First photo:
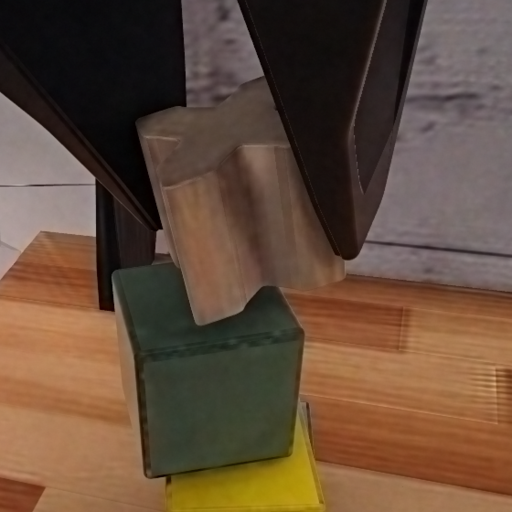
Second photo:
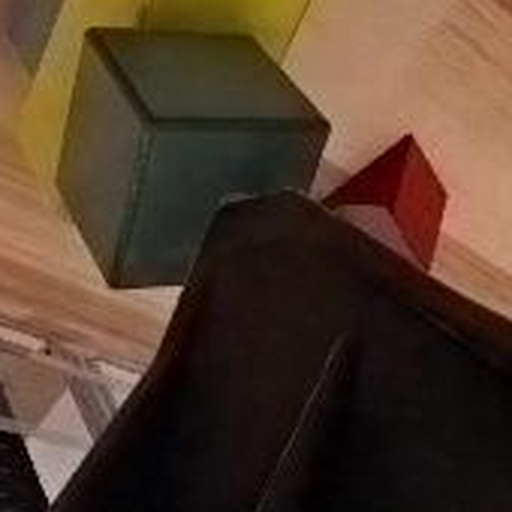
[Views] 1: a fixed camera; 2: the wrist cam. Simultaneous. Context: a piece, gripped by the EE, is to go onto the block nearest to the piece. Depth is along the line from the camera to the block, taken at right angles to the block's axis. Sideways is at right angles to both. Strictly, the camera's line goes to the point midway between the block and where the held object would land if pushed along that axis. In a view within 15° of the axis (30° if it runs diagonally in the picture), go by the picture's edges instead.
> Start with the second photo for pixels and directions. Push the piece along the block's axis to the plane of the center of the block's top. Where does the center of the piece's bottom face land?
[259, 232]
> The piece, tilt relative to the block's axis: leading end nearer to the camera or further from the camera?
Further
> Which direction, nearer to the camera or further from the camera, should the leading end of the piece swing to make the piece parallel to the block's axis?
Nearer
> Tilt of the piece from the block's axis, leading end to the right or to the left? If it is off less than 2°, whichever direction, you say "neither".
Right
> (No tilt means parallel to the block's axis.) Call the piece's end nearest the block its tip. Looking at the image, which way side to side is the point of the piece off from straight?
Right
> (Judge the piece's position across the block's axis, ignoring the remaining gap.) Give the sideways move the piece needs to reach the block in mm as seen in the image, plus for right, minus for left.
-3 mm
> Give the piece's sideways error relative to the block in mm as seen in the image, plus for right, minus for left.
+3 mm
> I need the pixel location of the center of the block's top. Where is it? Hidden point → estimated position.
[221, 209]
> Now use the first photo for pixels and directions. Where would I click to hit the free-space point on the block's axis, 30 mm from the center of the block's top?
[203, 130]
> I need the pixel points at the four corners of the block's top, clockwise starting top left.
[110, 267], [259, 247], [309, 331], [134, 356]
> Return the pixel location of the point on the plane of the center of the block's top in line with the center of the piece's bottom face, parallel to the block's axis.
[249, 304]
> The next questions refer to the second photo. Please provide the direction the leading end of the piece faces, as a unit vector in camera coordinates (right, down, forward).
[-0.23, -0.65, 0.72]
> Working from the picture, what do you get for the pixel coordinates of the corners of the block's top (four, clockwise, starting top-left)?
[149, 123], [337, 124], [283, 283], [108, 295]
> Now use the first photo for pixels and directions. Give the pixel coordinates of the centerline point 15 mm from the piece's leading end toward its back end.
[238, 184]
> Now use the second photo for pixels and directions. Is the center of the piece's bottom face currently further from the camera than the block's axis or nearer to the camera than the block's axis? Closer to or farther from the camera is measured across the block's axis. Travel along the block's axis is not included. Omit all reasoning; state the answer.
Further
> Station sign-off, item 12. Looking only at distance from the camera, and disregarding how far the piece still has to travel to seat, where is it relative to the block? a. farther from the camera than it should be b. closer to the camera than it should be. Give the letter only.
a
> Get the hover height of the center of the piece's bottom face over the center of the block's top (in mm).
8
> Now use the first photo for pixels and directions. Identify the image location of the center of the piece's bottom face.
[252, 263]
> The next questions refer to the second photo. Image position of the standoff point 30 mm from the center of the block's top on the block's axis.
[316, 345]
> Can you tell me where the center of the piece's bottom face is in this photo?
[283, 264]
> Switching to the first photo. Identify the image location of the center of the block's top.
[202, 297]
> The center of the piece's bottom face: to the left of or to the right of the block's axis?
Right
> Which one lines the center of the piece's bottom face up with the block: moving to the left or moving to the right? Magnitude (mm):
8 mm left
